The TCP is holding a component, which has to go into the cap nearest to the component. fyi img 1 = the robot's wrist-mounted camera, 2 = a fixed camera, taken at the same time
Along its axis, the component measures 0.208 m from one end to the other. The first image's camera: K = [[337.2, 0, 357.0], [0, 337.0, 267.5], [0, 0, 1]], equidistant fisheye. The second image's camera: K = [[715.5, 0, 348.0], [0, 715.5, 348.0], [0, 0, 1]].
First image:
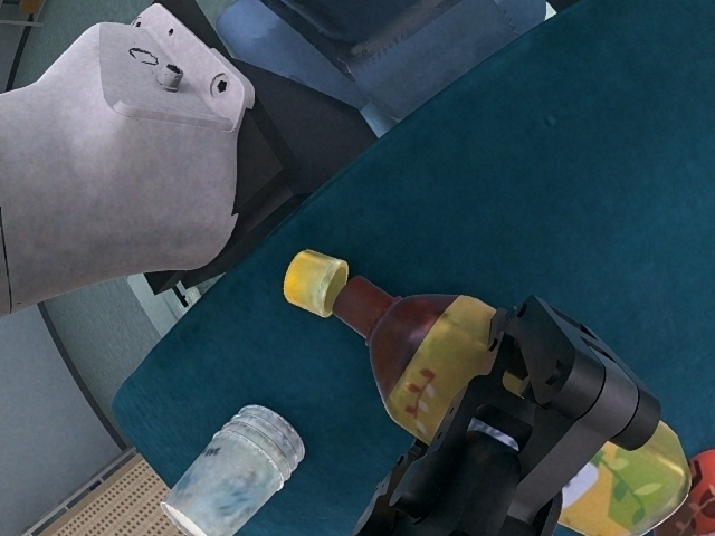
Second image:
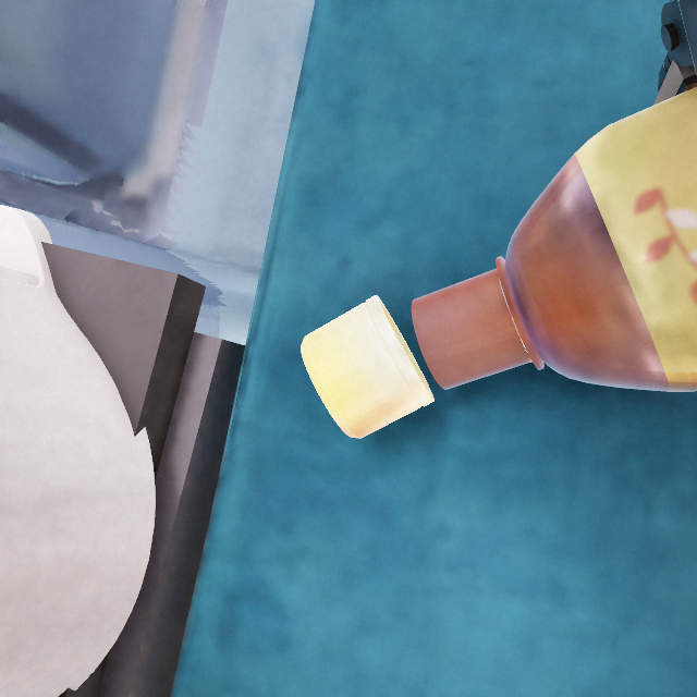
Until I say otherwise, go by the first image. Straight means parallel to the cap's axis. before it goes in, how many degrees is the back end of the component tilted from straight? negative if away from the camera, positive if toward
+6°

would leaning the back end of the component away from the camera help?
yes

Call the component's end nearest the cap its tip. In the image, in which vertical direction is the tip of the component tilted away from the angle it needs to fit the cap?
Up

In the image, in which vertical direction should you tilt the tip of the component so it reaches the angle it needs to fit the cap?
Down

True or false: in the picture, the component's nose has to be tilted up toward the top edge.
False

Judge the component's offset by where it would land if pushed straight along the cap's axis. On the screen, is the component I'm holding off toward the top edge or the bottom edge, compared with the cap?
bottom

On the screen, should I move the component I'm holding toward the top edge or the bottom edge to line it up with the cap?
top

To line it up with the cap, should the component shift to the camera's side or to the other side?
the camera's side

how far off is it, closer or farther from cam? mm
farther, 3.4 mm
